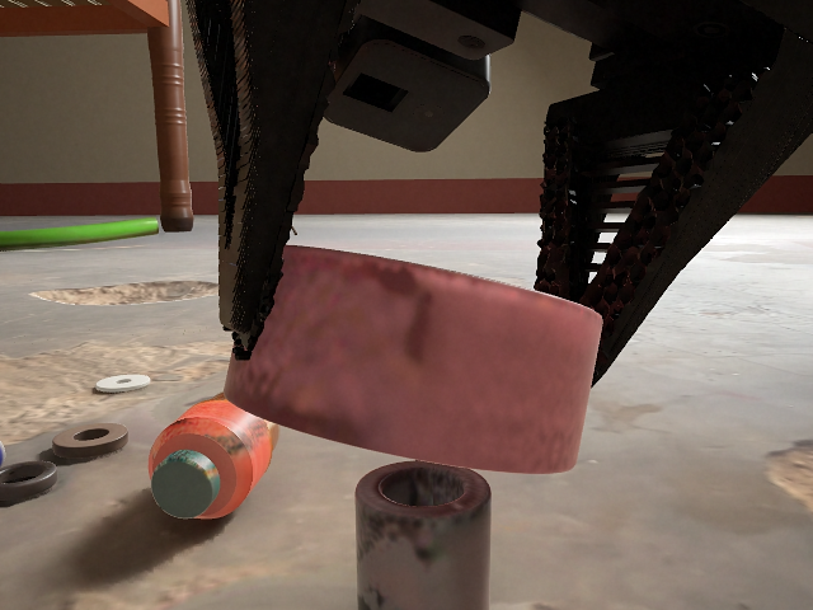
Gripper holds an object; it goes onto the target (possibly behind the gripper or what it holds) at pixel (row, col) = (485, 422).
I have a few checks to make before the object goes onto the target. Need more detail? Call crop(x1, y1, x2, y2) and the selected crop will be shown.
crop(100, 120, 590, 610)
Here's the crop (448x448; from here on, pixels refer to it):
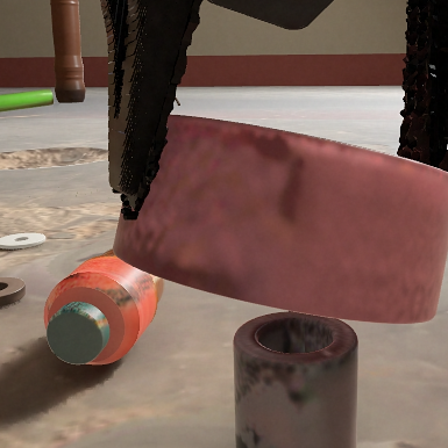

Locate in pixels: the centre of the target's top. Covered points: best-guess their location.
[295, 334]

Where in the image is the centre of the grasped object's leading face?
[273, 279]

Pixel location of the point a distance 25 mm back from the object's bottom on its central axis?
[295, 168]

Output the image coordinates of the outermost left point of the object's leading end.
[117, 247]

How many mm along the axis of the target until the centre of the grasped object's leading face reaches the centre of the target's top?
12.6 mm

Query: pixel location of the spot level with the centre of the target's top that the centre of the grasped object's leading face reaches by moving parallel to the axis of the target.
[274, 333]

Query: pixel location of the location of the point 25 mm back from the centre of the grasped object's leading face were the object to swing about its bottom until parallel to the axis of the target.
[272, 167]

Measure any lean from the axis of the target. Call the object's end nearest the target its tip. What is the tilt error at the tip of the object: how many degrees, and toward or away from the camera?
12° toward the camera

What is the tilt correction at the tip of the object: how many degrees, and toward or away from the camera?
12° away from the camera

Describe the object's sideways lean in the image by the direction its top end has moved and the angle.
Right, 12°

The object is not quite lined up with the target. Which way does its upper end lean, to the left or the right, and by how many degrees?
To the right, 12°
